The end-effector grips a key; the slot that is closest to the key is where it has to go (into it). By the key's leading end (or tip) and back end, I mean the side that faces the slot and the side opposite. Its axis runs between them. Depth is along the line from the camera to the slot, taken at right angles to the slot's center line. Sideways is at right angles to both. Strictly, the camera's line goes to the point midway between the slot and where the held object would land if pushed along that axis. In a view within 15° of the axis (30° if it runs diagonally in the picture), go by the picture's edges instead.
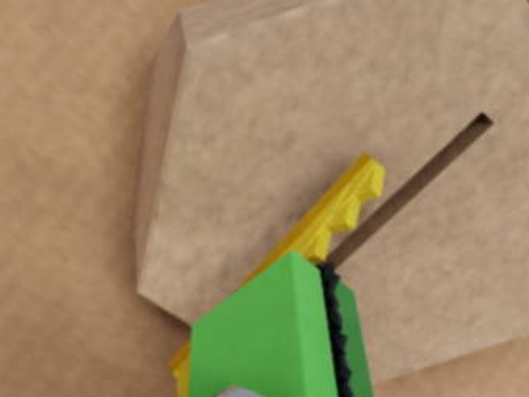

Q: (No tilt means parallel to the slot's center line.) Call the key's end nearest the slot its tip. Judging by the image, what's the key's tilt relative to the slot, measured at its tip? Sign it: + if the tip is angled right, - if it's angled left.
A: -8°

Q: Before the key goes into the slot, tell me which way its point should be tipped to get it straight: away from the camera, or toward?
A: Toward

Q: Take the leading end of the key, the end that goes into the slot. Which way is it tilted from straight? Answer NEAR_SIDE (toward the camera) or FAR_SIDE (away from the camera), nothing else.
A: FAR_SIDE

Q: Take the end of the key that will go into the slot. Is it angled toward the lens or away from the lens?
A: Away from the lens

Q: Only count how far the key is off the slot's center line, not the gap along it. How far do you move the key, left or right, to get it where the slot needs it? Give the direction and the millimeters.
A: 22.8 mm right

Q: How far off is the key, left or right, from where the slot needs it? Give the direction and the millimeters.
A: 22.8 mm left

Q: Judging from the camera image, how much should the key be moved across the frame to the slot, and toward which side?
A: 22.8 mm toward the right
